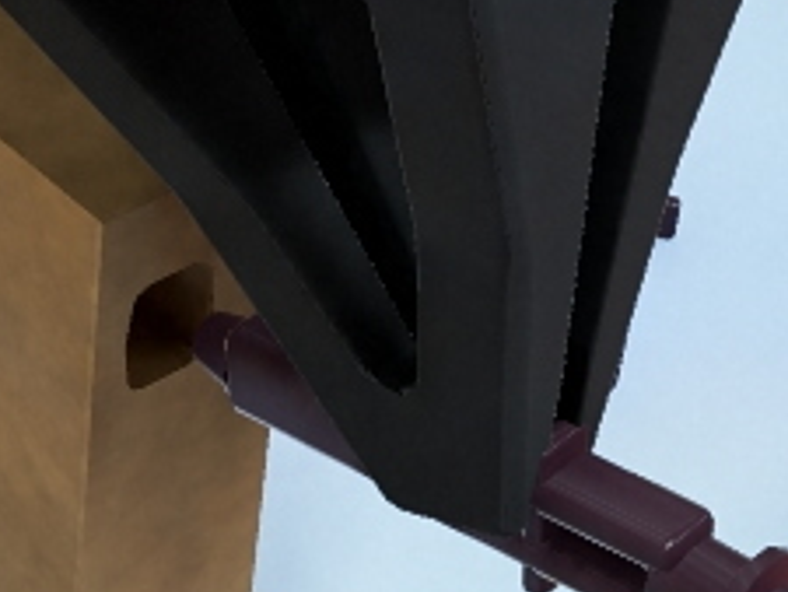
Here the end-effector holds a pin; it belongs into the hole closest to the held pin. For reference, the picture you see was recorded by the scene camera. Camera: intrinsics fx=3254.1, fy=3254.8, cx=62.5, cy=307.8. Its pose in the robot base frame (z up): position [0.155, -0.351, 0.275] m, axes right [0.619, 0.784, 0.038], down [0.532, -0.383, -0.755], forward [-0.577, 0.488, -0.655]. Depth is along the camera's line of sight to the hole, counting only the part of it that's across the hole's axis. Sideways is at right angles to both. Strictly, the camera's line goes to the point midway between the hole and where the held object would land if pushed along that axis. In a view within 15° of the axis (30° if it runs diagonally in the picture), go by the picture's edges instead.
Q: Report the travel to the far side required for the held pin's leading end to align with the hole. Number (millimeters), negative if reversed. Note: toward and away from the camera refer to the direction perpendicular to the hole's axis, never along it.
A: +0.9
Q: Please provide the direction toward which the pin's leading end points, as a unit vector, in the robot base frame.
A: [-0.98, -0.11, -0.16]
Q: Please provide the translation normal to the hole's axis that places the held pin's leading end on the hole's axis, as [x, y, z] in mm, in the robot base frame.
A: [0.0, -0.8, -1.7]
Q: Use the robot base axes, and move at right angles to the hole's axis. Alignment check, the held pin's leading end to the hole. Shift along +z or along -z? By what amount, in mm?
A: 1.7 mm -z
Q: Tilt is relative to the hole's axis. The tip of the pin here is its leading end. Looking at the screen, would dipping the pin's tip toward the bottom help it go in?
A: No
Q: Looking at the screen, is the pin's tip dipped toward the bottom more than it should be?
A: Yes
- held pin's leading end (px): (211, 336)
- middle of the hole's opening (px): (169, 325)
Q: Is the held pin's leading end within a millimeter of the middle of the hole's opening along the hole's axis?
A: no
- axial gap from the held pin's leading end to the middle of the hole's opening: 4.8 mm
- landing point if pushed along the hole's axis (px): (177, 307)
